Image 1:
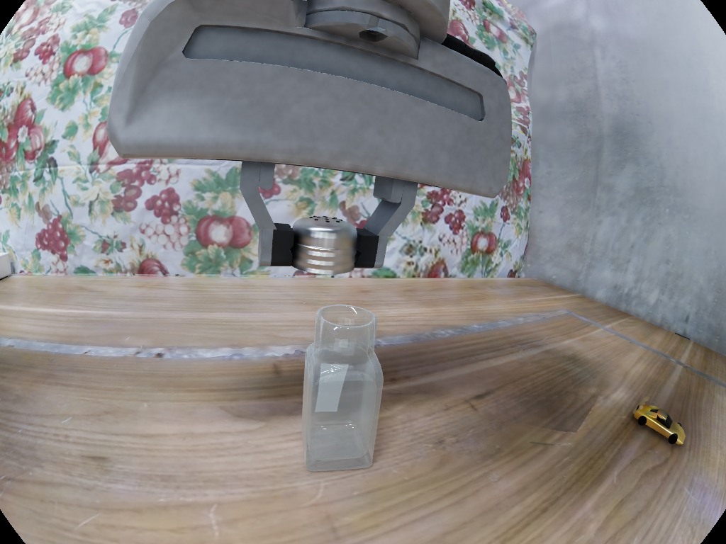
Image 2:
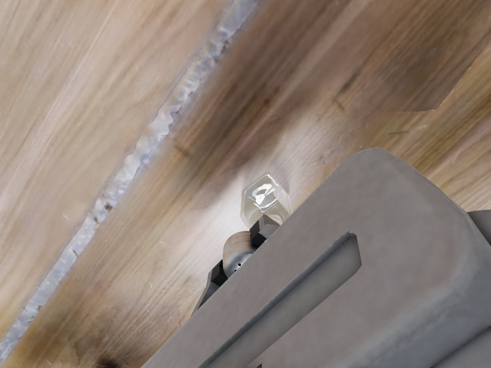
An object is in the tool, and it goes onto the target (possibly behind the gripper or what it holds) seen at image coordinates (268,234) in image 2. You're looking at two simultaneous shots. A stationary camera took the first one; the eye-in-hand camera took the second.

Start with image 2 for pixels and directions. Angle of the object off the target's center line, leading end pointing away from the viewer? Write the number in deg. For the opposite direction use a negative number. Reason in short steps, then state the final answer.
If it were straight, the object would be seen about 32° from end-on
It's seen about 36° from end-on
Its tail end leans 36 - 32 = 4° away from the viewer, so its leading end points toward the viewer
Answer: -4
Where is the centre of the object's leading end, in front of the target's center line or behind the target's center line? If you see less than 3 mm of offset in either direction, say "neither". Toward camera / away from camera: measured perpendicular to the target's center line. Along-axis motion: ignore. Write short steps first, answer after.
Image 2: leading end at [246, 250], target at [268, 234]
Image 1: leading end at [321, 263], target at [346, 315]
Let g be the gap along the axis, d the offset away from image 2's camera, and s the offset to the right in image 2
s ≈ -16.5 mm
In image 2 it looks 10.5 mm out along the axis: 0.48 g + 0.87 d + 0.07 s = 10.5
In image 1 it looks 24.1 mm out along the axis: 0.93 g - 0.33 d - 0.17 s = 24.1
Solving: g = 23.1 mm, d = 0.6 mm
Answer: neither
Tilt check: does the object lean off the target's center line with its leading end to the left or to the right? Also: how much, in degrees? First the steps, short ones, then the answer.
Leading end at [246, 250]
10 mm back along its center line: [246, 259]
If it were straight, that would be at [245, 258]
The difference has a component of 0.9 px to the right
At about 1.48 px/mm, that's 0.9 / 1.48 = 0.6 mm
Its tail end leans asin(0.6 / 10) = 3° that way, so its leading end points to the left
Answer: left, 3 deg
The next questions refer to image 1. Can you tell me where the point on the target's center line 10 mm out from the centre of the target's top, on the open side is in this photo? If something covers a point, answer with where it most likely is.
[348, 296]
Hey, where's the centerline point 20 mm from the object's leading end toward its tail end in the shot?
[325, 222]
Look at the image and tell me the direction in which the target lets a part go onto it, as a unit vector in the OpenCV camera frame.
[-0.11, 0.97, 0.23]
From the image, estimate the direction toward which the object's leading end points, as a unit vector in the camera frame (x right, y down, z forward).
[-0.13, 0.94, 0.31]
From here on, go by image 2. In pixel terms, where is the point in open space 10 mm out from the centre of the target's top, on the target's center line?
[268, 240]
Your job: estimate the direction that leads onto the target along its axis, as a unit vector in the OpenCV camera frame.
[0.04, -0.31, 0.95]
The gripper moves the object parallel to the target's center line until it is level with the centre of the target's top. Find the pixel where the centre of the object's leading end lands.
[247, 234]
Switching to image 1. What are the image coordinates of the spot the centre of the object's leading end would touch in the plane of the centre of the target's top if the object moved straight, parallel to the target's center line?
[318, 307]
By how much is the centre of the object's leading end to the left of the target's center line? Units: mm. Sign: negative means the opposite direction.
14.5
